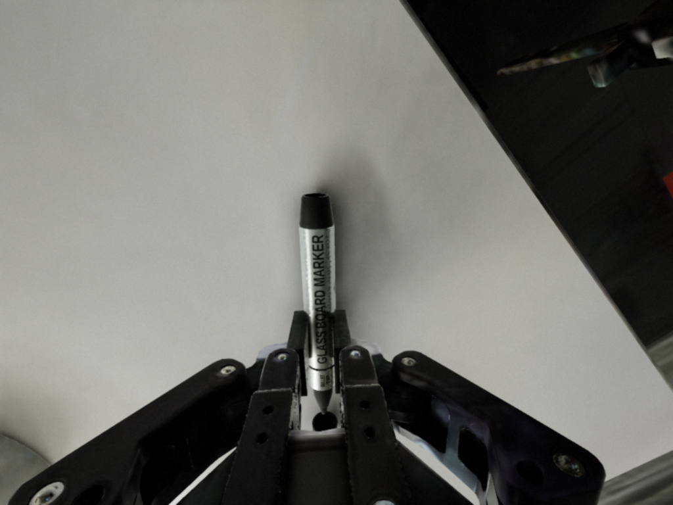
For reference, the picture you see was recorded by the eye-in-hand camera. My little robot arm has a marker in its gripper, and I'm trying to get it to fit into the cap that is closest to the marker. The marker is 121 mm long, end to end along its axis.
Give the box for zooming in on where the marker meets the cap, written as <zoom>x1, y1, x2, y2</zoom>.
<zoom>250, 350, 390, 490</zoom>
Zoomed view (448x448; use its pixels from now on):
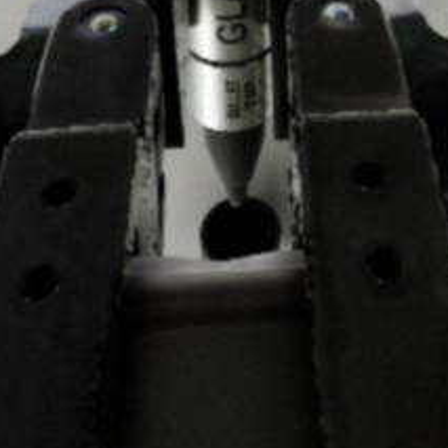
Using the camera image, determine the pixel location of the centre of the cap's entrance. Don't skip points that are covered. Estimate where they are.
(240, 231)
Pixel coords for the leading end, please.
(236, 203)
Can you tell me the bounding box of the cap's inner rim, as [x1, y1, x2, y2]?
[205, 200, 276, 265]
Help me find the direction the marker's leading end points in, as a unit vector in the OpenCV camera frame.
[0.01, 0.94, 0.35]
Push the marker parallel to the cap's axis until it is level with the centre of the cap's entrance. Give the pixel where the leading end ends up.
(240, 273)
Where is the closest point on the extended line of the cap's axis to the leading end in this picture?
(237, 163)
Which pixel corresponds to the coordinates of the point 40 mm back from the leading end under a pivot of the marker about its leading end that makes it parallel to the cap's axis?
(228, 24)
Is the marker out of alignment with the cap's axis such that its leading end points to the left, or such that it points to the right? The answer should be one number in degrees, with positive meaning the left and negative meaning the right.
0.5
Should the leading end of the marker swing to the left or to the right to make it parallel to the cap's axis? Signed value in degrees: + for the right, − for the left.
0.5
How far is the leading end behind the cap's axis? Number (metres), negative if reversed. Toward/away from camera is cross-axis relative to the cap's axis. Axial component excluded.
-0.0082
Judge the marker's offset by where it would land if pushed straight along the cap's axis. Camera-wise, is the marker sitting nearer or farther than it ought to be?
nearer
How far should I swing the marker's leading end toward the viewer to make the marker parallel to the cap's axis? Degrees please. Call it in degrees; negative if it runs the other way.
-3.1
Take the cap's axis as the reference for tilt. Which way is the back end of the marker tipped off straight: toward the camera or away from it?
The back end is tipped away from the camera.
